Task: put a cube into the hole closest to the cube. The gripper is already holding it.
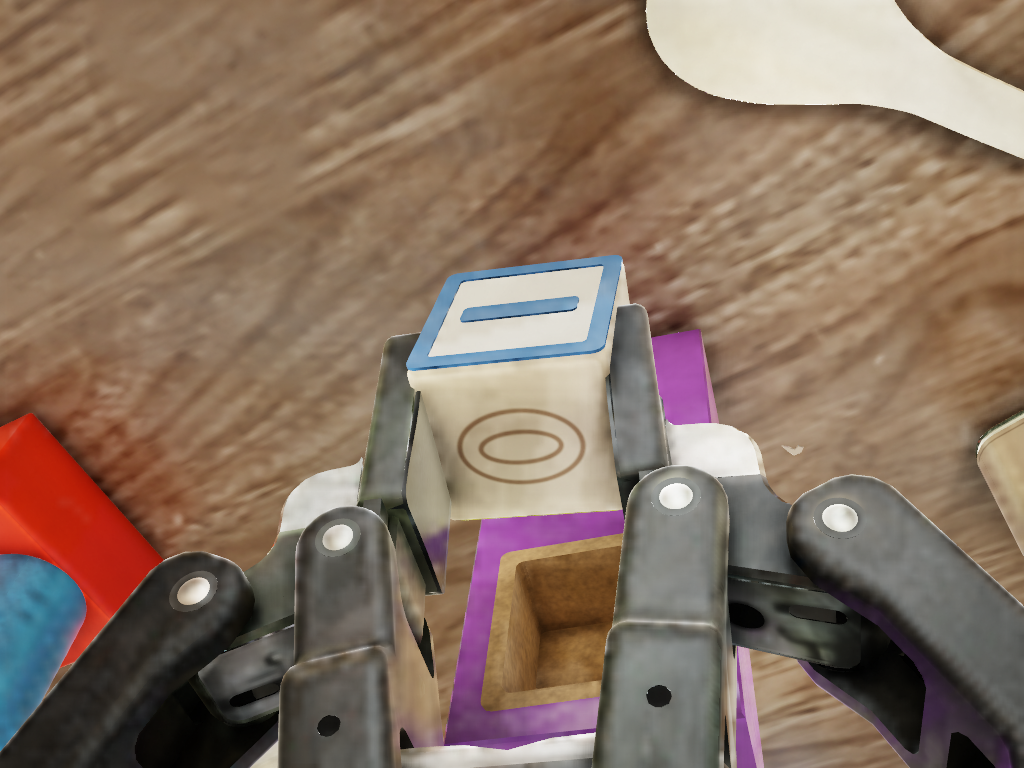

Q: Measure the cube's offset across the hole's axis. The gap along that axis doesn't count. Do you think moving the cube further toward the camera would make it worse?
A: No

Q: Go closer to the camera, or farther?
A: Closer.

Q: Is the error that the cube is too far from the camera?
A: Yes

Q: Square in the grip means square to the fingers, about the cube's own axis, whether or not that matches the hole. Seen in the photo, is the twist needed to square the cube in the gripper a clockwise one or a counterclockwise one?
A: It's a counterclockwise twist.

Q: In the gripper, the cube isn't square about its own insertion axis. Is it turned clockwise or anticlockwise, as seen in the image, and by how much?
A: clockwise, 8°

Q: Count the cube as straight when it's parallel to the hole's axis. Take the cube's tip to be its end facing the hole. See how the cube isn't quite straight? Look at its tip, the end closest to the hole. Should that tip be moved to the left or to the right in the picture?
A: Right

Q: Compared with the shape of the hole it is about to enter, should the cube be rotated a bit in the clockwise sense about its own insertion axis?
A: No
